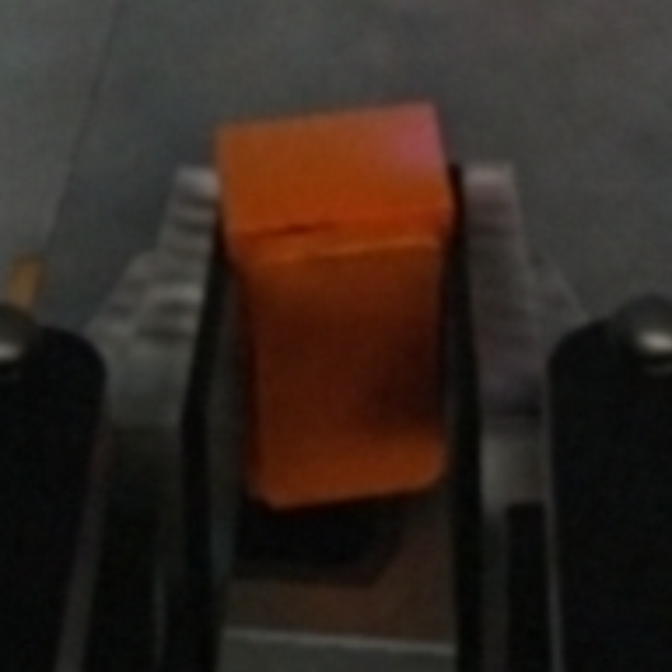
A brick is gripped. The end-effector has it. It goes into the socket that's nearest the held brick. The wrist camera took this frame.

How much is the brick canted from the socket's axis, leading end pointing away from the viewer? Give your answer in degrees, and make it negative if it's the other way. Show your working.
Leading end at [343, 443]
30 mm back along its center line: [334, 192]
If it were straight, that would be at [338, 170]
The difference has a component of 20.8 px toward the viewer
At about 10.25 px/mm, that's 20.8 / 10.25 = 2.0 mm
Its tail end leans asin(2.0 / 30) = 4° that way, so its leading end points away from the viewer
Answer: +4
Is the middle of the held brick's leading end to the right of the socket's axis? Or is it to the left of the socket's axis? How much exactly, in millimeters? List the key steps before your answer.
Leading end at [343, 443], socket at [249, 468]
Gap along the axis ≈ 2.9 mm
Pushed straight in, it lands at [343, 467]
Its miss has a component of 94.5 px to the right
Scale that way ≈ 12.62 px/mm
Offset = 94.5 / 12.62 = 7.5 mm
Answer: 7.5 mm right
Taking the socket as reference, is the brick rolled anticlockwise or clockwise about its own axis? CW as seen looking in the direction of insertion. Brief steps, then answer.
Across its leading end, its midline runs from [243, 457] to [442, 430]
Matched to the socket, that would run from [243, 436] to [443, 450]
So it's rolled about 14° anticlockwise
Answer: anticlockwise
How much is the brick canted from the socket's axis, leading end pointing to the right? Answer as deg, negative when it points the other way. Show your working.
Leading end at [343, 443]
30 mm back along its center line: [334, 192]
If it were straight, that would be at [338, 170]
The difference has a component of 5.4 px to the left
At about 14.16 px/mm, that's 5.4 / 14.16 = 0.4 mm
Its tail end leans asin(0.4 / 30) = 1° that way, so its leading end points to the right
Answer: +1
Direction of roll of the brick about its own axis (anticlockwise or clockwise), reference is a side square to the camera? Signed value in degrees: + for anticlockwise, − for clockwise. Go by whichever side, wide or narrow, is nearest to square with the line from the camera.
+6
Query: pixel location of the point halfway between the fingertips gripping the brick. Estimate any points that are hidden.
[346, 300]
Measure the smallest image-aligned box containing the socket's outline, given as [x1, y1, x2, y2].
[97, 376, 389, 568]
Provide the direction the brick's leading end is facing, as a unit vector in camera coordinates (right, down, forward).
[-0.01, 0.78, 0.62]
